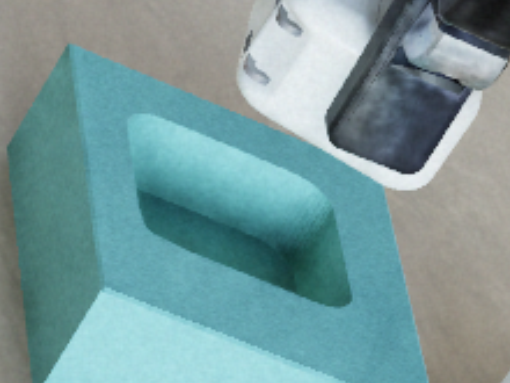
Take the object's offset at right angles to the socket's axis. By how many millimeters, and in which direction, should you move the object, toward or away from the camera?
5.6 mm toward the camera

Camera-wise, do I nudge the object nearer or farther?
nearer

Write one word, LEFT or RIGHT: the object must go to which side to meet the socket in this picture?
LEFT

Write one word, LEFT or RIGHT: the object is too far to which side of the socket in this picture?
RIGHT

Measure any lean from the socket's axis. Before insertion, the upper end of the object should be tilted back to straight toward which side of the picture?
Left

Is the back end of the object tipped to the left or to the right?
right

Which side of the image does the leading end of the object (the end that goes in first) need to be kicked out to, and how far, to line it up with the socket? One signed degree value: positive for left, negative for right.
-2°

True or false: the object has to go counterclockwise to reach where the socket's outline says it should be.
True.
